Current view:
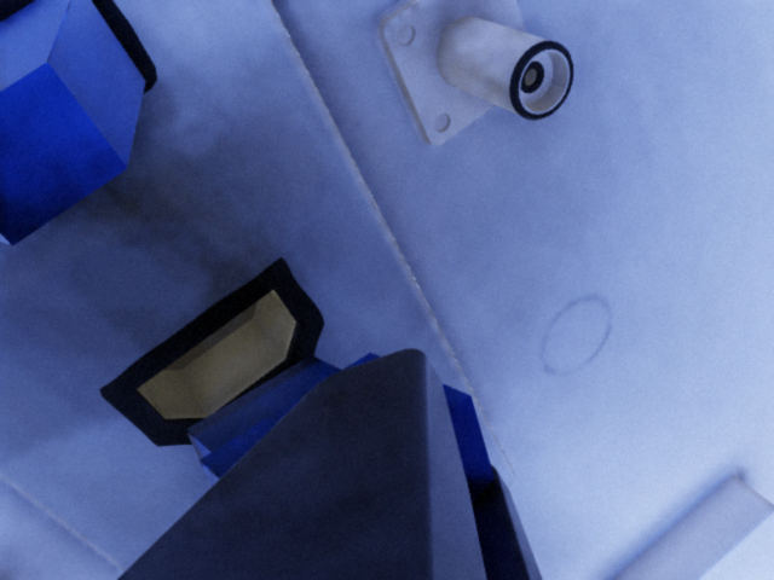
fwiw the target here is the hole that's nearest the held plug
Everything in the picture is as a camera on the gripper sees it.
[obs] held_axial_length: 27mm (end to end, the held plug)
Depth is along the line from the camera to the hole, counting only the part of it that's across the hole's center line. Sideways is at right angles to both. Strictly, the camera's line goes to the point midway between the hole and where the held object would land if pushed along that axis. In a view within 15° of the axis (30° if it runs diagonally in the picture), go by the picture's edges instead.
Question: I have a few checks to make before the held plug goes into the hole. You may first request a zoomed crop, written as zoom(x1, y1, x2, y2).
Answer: zoom(80, 230, 430, 580)
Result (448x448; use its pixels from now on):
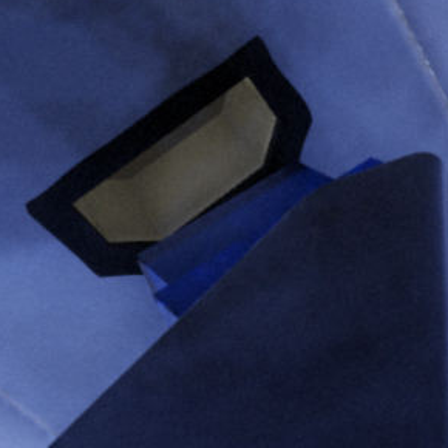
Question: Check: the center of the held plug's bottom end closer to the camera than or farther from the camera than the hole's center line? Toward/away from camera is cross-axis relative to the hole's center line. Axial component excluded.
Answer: farther
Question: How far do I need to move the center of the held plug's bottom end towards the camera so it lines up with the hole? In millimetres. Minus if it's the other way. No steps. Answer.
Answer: 6.3
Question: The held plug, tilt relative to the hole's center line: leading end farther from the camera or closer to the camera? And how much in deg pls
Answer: 11° farther
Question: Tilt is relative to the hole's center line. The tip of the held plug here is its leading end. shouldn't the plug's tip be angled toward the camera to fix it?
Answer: yes
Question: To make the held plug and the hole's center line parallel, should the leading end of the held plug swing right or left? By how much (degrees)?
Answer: 12° right
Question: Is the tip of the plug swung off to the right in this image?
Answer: No.
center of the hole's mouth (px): (186, 174)
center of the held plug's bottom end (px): (234, 242)
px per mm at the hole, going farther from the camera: 8.9
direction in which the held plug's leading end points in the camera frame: [-0.58, -0.18, 0.79]
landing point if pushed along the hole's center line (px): (218, 217)
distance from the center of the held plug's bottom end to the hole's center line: 6.3 mm
